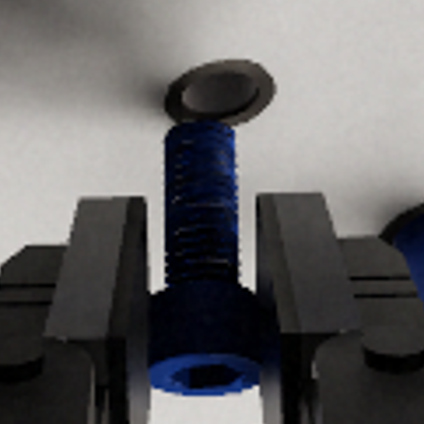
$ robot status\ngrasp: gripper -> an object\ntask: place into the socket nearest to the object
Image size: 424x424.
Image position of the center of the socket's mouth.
[220, 96]

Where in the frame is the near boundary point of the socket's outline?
[216, 72]

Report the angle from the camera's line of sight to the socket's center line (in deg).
53 degrees

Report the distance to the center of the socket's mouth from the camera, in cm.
17.1 cm

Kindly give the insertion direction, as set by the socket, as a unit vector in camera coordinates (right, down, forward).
[-0.15, -0.79, 0.59]

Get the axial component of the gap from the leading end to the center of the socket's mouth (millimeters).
4 mm

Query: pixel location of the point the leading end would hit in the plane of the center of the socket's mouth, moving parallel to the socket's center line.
[194, 107]

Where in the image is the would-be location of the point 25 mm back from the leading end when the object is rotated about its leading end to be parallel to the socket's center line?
[235, 332]

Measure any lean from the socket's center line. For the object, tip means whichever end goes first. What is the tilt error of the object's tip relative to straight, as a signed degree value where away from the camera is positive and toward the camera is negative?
-5°

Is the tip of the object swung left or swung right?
It's swung right.

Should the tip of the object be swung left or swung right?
It should be swung left.

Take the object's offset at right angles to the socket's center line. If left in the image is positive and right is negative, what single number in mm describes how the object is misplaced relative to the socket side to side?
+3 mm

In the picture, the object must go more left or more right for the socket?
More right

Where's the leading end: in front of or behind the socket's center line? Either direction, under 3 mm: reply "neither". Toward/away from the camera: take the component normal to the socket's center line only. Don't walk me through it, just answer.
neither

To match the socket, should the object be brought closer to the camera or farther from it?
Closer
